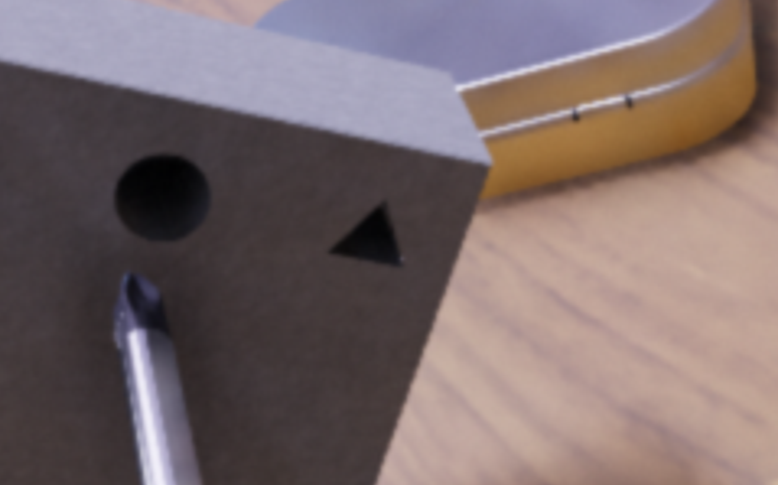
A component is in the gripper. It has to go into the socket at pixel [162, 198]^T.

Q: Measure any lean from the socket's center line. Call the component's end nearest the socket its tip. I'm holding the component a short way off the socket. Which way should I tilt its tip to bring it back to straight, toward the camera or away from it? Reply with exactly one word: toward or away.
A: away
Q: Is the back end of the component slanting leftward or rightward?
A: It slants rightward.
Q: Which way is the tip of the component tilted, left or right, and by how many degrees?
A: Left, 2 degrees
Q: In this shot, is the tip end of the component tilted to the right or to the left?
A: It's tilted to the left.
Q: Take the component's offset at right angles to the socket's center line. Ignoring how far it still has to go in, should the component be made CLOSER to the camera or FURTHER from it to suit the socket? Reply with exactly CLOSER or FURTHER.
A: CLOSER
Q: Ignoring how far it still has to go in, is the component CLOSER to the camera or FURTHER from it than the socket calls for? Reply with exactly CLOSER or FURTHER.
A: FURTHER
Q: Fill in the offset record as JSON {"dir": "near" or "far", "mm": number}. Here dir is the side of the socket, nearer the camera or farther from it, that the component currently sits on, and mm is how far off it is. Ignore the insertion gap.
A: {"dir": "far", "mm": 8.1}
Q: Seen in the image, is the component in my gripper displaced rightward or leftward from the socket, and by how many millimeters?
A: Leftward, 4.6 mm
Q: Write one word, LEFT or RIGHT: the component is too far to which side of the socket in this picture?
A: LEFT
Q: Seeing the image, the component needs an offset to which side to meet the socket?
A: The right
